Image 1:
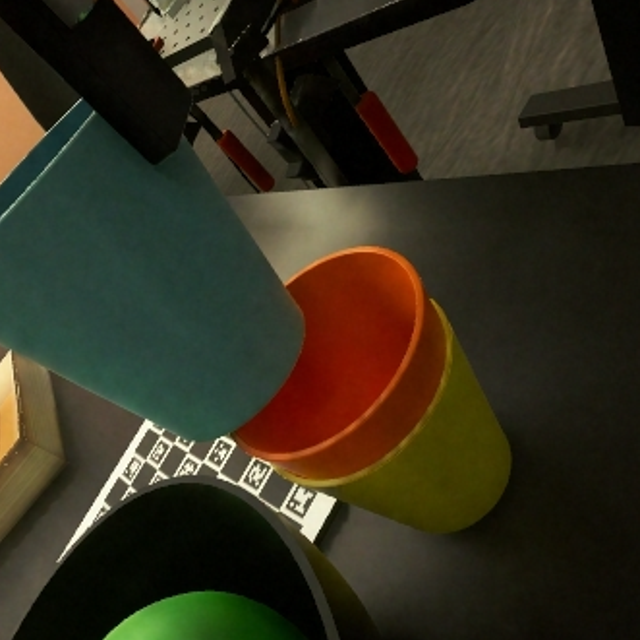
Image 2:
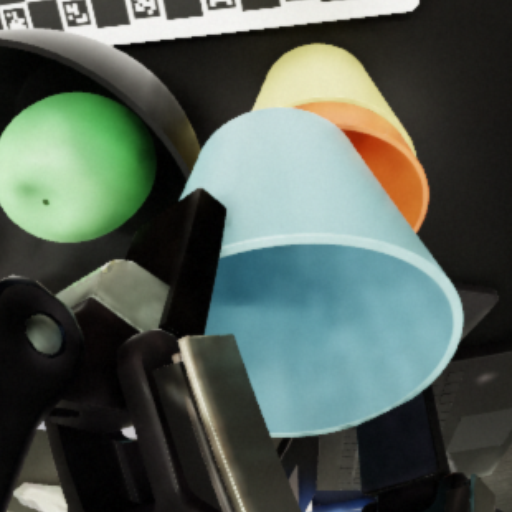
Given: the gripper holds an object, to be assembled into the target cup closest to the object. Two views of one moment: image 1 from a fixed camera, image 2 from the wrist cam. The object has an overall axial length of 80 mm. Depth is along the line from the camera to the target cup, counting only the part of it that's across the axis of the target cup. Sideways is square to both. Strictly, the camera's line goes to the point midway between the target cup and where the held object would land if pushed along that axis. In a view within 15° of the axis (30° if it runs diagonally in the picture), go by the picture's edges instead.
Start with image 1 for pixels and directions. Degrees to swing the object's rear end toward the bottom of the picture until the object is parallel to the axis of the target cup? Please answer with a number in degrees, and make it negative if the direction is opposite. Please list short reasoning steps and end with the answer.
Leading end at [238, 370]
50 mm back along its center line: [118, 263]
If it were straight, that would be at [113, 277]
The difference has a component of 13.2 px toward the top of the picture
At about 3.63 px/mm, that's 13.2 / 3.63 = 3.6 mm
Its rear end leans asin(3.6 / 50) = 4° that way, so its leading end points toward the bottom of the picture
So: 4
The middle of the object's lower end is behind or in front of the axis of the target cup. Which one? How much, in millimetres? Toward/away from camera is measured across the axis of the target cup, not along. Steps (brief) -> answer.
Image 1: leading end at [238, 370], target cup at [311, 346]
Image 2: leading end at [277, 178], target cup at [328, 210]
Let g be the gap along the axis, d the offset away from image 1's camera, and s the offset downward in image 1
s ≈ 20.8 mm
In image 1 it looks 13.2 mm out along the axis: 0.8 g + 0.6 d - 0.04 s = 13.2
In image 2 it looks -12.6 mm out along the axis: 0.65 g - 0.75 d - 0.16 s = -12.6
Solving: g = 5.0 mm, d = 16.7 mm
So: 16.7 mm behind
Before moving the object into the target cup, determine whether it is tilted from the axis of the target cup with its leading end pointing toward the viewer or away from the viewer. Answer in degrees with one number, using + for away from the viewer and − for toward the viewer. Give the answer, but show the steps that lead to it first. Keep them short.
If it were straight, the object would be seen about 57° from end-on
It's seen about 61° from end-on
Its rear end leans 61 - 57 = 4° away from the viewer, so its leading end points toward the viewer
So: -4
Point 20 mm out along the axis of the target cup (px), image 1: [270, 310]
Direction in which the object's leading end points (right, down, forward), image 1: [0.58, 0.53, 0.62]
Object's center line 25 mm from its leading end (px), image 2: [281, 221]
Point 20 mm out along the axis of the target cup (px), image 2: [331, 245]
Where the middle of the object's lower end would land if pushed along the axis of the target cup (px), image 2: [278, 170]
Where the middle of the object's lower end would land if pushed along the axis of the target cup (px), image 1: [248, 377]
